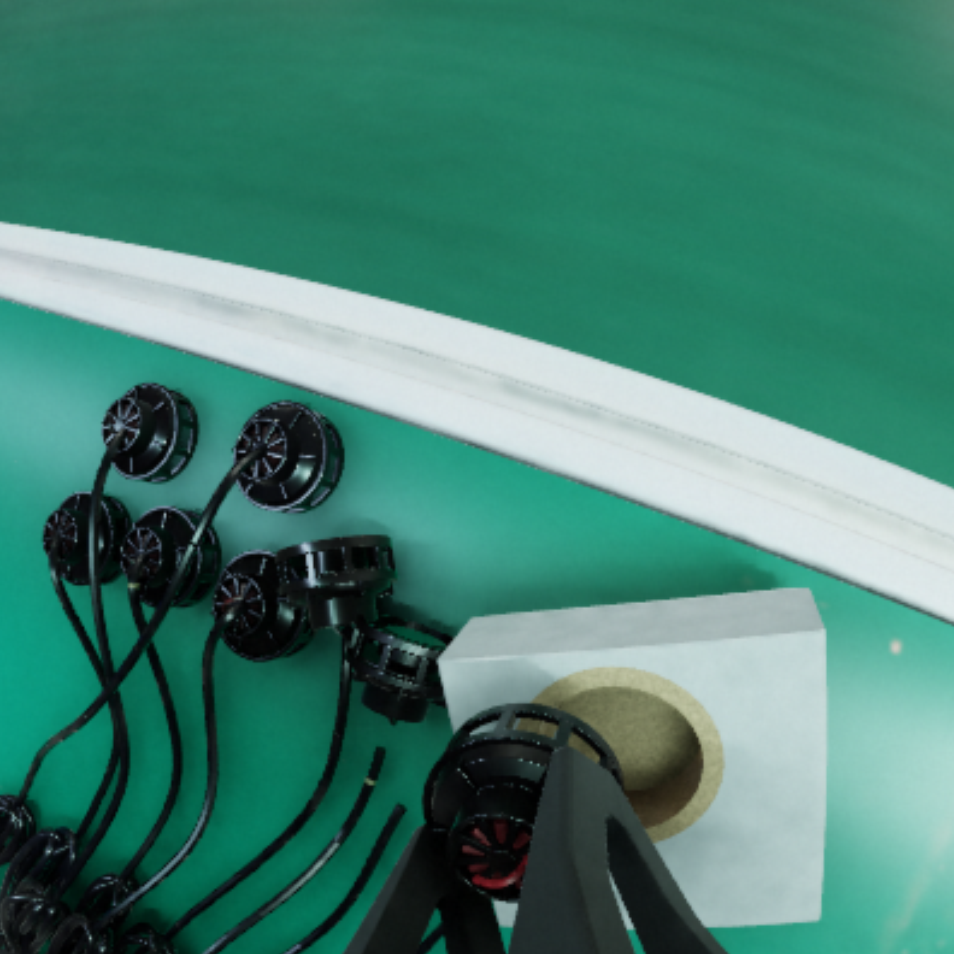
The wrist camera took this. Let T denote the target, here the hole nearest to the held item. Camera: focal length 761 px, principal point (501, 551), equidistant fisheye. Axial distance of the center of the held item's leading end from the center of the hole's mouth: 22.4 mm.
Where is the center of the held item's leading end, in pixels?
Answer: (532, 782)
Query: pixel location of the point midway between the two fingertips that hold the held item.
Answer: (510, 801)
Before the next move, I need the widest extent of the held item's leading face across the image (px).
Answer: 183 px
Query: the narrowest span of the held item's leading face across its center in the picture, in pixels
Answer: 146 px
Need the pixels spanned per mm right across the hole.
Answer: 4.2
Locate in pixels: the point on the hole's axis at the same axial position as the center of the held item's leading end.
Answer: (603, 818)
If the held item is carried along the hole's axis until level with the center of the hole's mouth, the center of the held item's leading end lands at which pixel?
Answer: (553, 730)
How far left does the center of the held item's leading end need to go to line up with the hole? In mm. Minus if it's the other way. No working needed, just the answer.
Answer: -17
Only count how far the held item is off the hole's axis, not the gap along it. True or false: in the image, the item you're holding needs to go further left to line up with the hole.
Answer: False
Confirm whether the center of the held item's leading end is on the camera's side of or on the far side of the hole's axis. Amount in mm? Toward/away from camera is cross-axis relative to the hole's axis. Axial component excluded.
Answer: Camera's side, 4 mm
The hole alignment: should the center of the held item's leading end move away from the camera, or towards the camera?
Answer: Away
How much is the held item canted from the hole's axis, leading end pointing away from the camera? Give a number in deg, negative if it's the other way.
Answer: -1
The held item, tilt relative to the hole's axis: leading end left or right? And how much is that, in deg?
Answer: Left, 1°
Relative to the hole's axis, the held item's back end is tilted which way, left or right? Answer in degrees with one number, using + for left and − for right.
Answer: -1
